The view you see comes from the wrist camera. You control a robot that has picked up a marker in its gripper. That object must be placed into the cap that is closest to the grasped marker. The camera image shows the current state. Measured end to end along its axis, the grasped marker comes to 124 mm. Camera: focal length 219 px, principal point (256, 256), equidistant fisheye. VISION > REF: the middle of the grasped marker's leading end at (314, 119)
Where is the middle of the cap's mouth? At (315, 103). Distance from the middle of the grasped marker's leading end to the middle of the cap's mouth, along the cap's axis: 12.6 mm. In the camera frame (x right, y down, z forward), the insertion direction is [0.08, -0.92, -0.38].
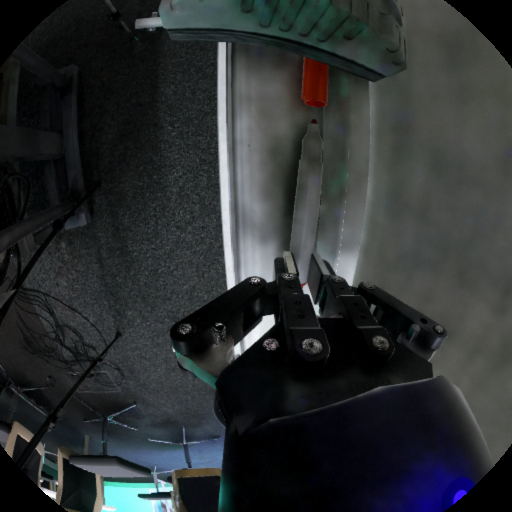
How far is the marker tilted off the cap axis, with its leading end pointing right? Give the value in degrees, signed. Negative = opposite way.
-1
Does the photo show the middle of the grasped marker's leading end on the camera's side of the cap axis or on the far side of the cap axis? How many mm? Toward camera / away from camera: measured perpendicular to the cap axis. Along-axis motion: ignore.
Hard to tell from this view: somewhere between 10 mm to the camera's side and 0 mm. I'd look again from closer, or from another side.
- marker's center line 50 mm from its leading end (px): (308, 189)
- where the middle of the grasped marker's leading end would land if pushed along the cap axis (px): (315, 102)
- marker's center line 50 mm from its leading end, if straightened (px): (306, 189)
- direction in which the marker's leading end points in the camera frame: [0.06, -0.93, -0.37]
